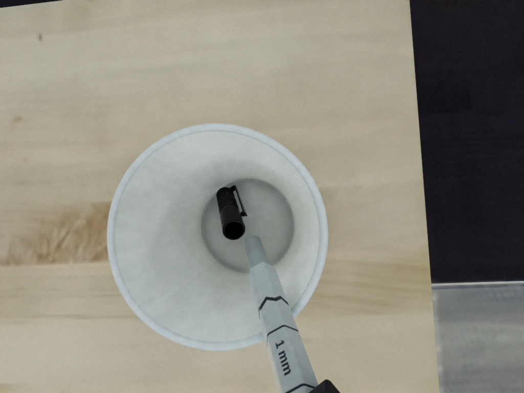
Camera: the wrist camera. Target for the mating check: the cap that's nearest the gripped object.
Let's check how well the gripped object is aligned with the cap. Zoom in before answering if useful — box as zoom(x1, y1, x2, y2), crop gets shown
zoom(170, 170, 300, 300)
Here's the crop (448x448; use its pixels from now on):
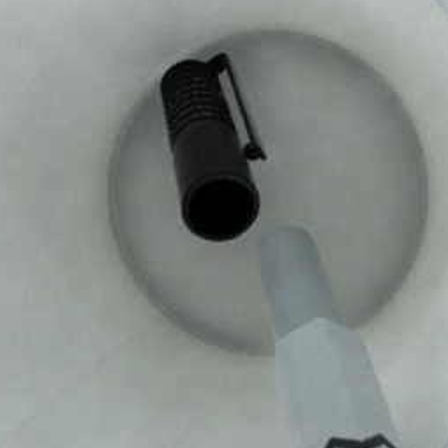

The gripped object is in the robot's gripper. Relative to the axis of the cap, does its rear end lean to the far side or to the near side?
Near side

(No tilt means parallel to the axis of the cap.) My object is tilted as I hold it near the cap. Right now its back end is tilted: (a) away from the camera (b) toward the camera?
b

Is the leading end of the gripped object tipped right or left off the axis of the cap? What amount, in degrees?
1° right

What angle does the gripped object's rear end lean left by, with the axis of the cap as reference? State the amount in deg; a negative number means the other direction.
1

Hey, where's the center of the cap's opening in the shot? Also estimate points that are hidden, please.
(221, 208)

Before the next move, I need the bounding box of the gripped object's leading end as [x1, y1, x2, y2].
[254, 225, 317, 281]

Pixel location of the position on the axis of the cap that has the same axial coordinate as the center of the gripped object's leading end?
(240, 282)

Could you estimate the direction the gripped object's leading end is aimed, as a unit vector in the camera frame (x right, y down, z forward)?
[-0.17, -0.35, 0.92]

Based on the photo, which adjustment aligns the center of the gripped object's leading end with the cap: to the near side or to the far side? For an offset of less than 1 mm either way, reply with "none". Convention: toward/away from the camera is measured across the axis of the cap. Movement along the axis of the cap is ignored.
Far side

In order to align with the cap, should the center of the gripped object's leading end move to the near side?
No

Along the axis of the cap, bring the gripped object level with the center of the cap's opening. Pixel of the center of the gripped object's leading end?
(262, 182)

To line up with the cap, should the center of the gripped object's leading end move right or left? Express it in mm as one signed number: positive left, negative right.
7

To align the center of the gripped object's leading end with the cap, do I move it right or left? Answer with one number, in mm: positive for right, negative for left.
-7

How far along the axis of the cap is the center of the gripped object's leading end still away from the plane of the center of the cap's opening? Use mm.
21 mm

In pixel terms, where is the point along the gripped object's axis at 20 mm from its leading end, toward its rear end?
(309, 329)

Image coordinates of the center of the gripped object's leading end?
(285, 253)

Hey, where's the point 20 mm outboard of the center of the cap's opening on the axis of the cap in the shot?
(239, 279)
